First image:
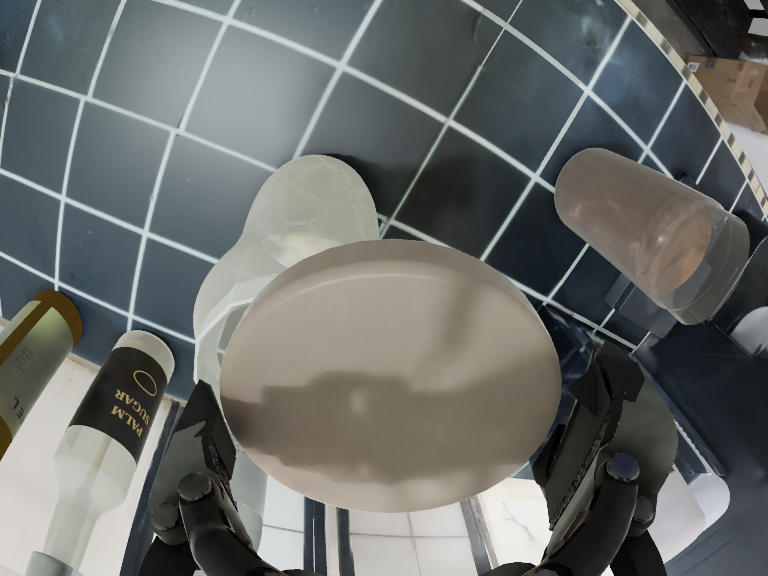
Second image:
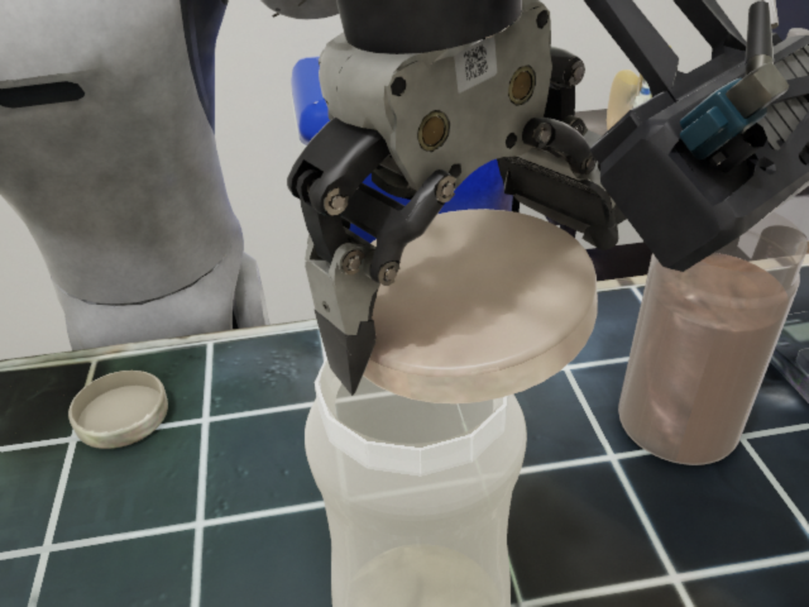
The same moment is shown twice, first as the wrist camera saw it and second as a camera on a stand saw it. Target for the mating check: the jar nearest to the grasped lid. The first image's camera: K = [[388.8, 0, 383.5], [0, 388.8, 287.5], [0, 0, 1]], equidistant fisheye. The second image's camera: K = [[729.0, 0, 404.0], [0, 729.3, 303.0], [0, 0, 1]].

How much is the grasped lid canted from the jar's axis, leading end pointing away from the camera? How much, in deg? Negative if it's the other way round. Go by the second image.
2
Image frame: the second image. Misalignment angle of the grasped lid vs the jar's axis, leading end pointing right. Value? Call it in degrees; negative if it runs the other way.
7
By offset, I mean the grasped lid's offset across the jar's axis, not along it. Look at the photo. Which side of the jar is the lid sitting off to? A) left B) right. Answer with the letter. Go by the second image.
B
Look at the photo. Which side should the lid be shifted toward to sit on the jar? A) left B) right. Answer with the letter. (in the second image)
A
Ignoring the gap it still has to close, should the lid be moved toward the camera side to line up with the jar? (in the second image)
Yes
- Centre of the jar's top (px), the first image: (295, 383)
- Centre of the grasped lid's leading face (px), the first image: (390, 389)
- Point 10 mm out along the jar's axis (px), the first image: (293, 403)
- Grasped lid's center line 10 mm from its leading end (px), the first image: (390, 410)
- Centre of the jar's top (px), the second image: (413, 376)
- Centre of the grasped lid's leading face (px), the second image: (465, 312)
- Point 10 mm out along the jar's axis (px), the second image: (412, 357)
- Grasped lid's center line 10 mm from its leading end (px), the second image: (462, 293)
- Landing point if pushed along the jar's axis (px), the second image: (464, 334)
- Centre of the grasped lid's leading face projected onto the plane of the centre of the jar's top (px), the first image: (386, 365)
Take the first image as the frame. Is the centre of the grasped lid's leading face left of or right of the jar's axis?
Right
